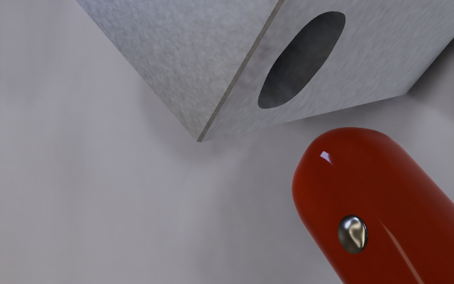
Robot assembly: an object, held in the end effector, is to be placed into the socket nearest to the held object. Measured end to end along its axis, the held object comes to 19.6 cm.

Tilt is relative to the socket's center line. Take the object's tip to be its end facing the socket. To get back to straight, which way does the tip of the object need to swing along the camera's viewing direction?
Toward the camera
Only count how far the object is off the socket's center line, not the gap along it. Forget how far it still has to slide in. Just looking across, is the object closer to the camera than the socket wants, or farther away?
closer
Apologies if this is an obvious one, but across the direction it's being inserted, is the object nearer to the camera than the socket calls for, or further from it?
nearer
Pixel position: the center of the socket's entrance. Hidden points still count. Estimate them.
[301, 63]
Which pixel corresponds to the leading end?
[320, 148]
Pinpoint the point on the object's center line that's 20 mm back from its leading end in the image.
[402, 251]
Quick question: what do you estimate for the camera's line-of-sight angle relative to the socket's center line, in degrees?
67°
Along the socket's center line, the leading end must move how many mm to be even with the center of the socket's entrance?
12.8 mm
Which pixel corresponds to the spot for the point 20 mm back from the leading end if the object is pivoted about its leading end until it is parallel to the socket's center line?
[419, 248]
